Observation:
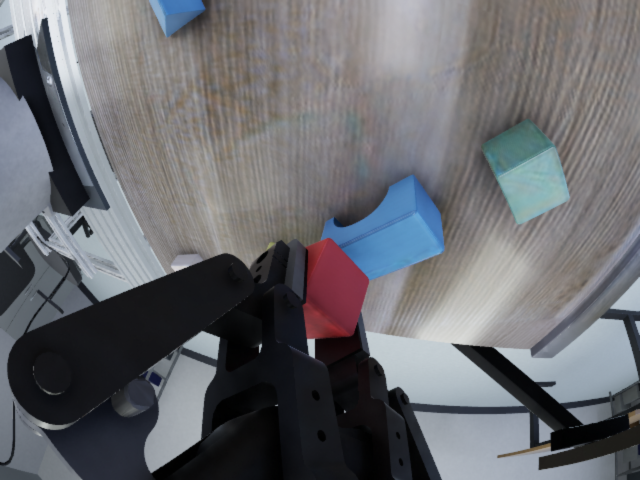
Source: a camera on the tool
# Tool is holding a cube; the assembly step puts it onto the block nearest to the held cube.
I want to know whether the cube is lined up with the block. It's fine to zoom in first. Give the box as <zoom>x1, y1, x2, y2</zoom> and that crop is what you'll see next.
<zoom>140, 100, 500, 460</zoom>
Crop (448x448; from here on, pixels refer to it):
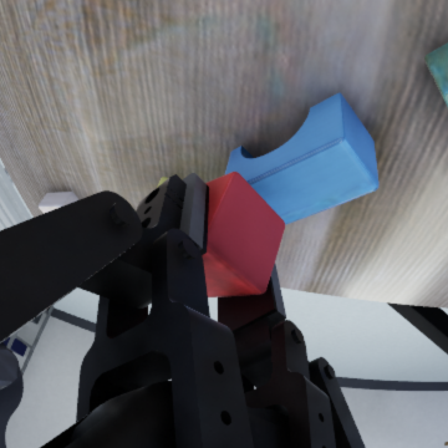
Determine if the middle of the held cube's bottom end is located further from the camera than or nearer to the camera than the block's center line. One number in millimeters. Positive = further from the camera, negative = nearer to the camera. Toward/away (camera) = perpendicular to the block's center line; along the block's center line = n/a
-3
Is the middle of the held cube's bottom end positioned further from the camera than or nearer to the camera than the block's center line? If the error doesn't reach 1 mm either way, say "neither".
nearer
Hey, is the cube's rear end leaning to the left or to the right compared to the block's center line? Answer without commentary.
left
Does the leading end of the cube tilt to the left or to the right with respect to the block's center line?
right
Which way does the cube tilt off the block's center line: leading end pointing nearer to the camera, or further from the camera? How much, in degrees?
nearer, 1°
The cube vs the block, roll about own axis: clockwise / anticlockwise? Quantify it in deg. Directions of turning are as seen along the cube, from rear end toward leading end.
0°
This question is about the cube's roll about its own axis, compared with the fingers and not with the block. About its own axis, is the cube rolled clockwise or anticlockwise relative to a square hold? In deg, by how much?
0°
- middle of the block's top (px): [295, 194]
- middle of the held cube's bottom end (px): [233, 206]
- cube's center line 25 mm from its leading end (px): [208, 262]
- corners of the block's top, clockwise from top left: [216, 197], [342, 137], [380, 190], [260, 235]
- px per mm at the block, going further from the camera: 1.7
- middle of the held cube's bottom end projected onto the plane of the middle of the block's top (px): [240, 179]
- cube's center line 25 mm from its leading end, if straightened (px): [217, 264]
